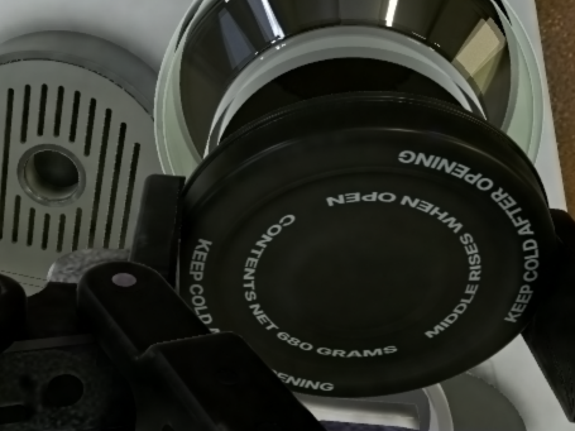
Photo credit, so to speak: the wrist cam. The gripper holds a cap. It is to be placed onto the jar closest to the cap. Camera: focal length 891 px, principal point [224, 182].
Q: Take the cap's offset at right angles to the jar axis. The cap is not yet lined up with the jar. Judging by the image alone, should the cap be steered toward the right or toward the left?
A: Toward the left
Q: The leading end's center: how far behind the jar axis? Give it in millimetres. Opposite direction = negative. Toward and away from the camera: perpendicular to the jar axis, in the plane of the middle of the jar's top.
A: +0.4
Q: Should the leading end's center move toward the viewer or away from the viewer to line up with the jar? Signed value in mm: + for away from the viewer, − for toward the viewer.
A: -0.4
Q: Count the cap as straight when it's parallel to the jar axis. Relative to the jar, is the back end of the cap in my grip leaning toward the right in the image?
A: Yes
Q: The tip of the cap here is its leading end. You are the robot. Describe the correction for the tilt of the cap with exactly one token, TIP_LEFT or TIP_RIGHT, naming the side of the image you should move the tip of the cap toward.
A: TIP_RIGHT
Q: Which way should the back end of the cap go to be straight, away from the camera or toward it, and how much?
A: Toward the camera, 14 degrees.
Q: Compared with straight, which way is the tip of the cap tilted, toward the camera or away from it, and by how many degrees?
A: Toward the camera, 14°
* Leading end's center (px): [355, 244]
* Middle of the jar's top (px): [348, 190]
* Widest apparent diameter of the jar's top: 299 px
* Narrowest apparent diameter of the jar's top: 265 px
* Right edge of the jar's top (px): [503, 179]
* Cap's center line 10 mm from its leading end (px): [361, 284]
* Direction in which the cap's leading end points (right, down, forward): [0.02, -0.64, 0.77]
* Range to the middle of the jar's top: 18.2 cm
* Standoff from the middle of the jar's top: 21.5 mm
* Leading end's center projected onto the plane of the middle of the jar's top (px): [352, 191]
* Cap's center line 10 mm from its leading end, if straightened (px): [357, 273]
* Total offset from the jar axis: 0.8 mm
